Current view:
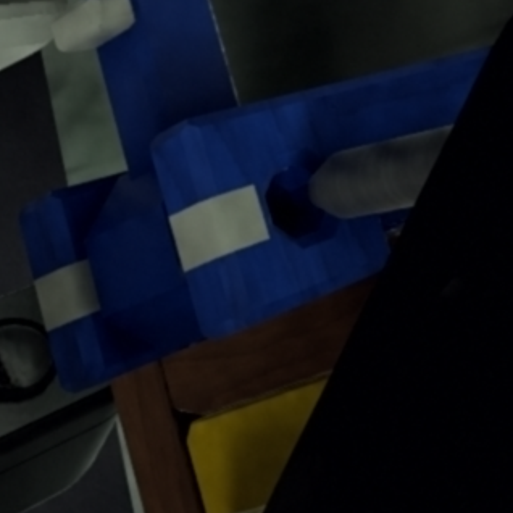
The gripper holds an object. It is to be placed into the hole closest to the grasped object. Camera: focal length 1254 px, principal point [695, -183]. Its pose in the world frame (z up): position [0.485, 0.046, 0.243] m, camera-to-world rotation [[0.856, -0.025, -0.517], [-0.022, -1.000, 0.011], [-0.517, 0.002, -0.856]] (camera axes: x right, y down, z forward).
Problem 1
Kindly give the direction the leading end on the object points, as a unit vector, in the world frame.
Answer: [-0.96, -0.27, -0.07]
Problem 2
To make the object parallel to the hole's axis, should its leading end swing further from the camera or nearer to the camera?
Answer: nearer
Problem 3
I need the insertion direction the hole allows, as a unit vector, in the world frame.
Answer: [-0.92, -0.40, 0.00]
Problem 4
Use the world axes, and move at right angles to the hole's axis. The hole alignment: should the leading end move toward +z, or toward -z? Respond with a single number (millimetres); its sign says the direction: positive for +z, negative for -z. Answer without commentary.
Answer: 0.3
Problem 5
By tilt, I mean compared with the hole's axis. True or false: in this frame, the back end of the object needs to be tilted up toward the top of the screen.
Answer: True
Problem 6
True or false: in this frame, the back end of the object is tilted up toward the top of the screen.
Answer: False
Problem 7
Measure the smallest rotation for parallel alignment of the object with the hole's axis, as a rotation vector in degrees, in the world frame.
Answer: [-2, 4, 8]
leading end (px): [318, 189]
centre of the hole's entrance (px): [303, 197]
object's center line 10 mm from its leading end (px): [387, 175]
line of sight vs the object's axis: 36°
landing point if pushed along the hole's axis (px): [305, 195]
